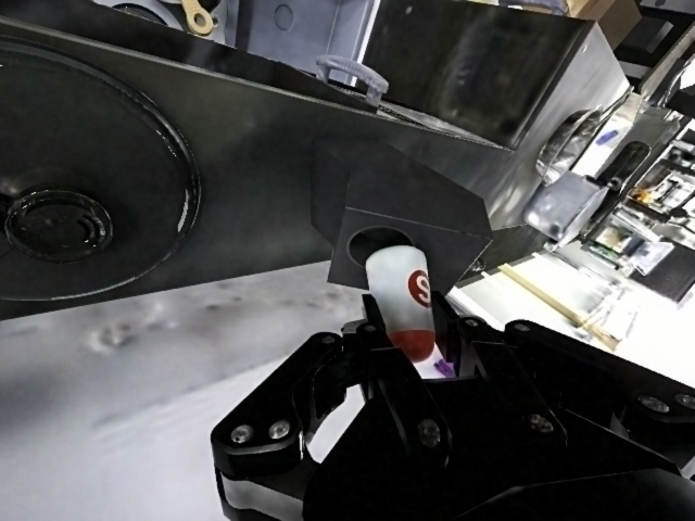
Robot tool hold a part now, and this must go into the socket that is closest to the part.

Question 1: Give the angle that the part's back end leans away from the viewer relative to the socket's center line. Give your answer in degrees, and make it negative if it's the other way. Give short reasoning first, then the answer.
If it were straight, the part would be seen about 50° from end-on
It's seen about 64° from end-on
Its back end leans 64 - 50 = 14° away from the viewer, so its leading end points toward the viewer
Final answer: +14

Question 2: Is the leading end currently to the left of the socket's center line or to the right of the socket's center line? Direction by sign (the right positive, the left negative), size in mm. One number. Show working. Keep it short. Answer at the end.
Leading end at x=394, y=257, socket at x=380, y=250
Gap along the axis ≈ 6.9 mm
Pushed straight in, it lands at x=394, y=249
Its miss has a component of 13.9 px to the right
Scale that way ≈ 1.66 px/mm
Offset = 13.9 / 1.66 = 8.4 mm
Final answer: +8.4

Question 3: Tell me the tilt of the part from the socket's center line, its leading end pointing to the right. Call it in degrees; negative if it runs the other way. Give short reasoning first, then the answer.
Leading end at x=394, y=257
50 mm back along its center line: x=407, y=343
If it were straight, that would be at x=393, y=336
The difference has a component of 15.0 px to the right
At about 2.03 px/mm, that's 15.0 / 2.03 = 7.4 mm
Its back end leans asin(7.4 / 50) = 9° that way, so its leading end points to the left
Final answer: -9

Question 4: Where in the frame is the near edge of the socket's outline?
x=380, y=227

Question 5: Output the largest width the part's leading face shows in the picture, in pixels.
57 px

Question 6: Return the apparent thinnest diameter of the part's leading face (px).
25 px

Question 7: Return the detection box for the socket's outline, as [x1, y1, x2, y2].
[349, 227, 413, 270]

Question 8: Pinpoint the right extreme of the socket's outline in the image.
x=413, y=251

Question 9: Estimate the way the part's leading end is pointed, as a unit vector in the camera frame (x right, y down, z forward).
[-0.06, -0.89, 0.45]
